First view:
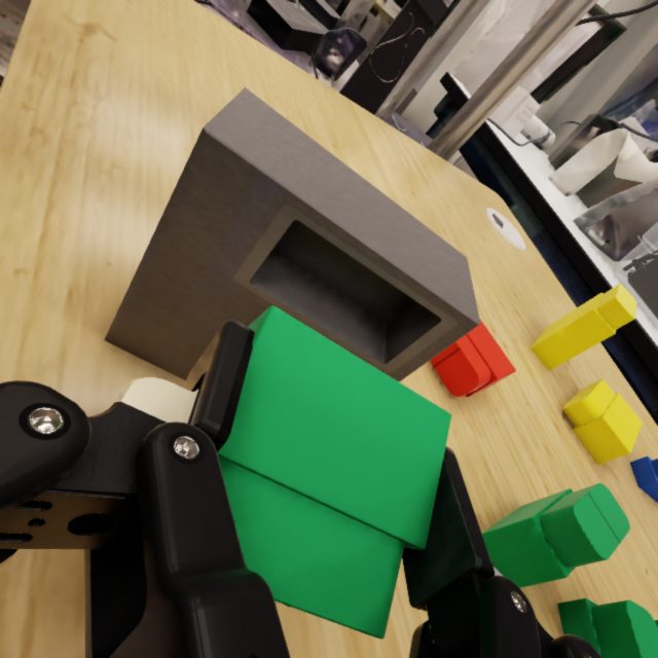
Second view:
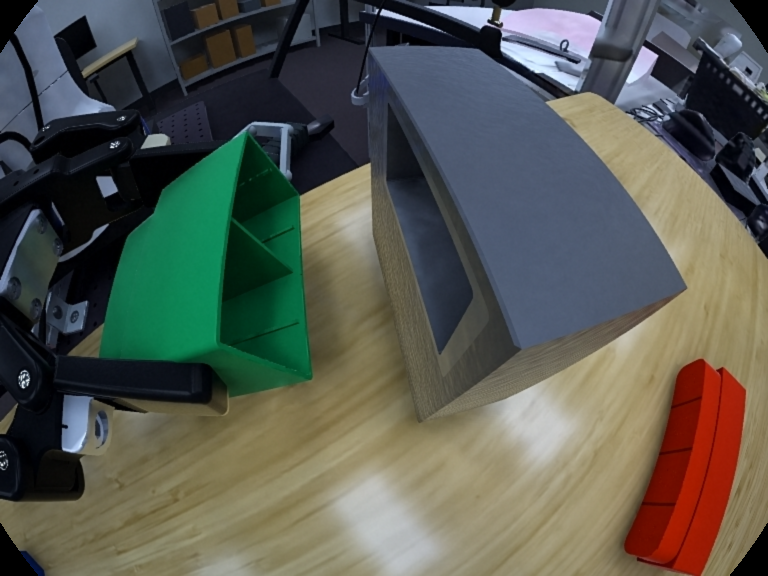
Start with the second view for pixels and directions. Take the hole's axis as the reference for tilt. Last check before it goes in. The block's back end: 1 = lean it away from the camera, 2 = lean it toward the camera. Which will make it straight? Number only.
2

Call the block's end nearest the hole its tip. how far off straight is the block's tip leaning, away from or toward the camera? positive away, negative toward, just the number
-16°

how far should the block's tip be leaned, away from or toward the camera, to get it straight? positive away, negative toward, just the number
+16°

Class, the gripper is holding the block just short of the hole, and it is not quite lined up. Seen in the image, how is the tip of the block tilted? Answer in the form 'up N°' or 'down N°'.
up 12°

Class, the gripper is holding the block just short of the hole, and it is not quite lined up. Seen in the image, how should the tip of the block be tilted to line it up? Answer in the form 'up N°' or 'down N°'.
down 12°

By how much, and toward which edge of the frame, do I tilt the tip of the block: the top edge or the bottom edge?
12° toward the bottom edge

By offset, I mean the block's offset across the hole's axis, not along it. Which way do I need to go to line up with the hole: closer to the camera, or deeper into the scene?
Deeper into the scene.
